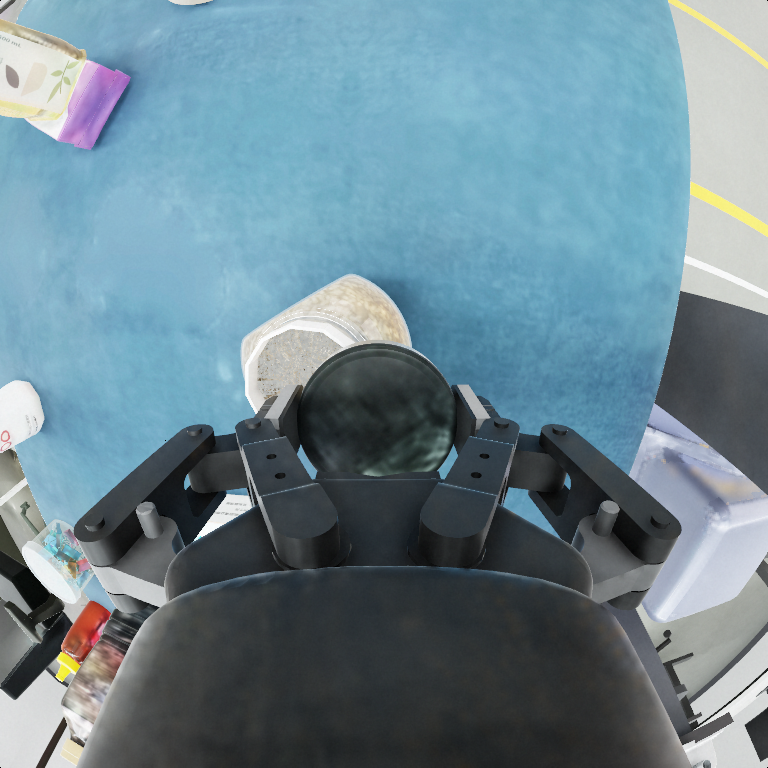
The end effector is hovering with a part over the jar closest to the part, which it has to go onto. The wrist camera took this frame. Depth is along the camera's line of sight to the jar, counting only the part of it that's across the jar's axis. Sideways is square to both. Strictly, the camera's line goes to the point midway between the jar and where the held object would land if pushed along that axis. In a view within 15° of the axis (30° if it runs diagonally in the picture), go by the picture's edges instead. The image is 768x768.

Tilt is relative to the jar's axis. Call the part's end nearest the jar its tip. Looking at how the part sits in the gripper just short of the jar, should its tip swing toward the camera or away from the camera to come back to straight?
Its tip should swing 8.7° toward the camera.
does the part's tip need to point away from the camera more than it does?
no
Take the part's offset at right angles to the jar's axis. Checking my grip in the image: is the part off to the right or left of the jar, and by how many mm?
Right, 34 mm
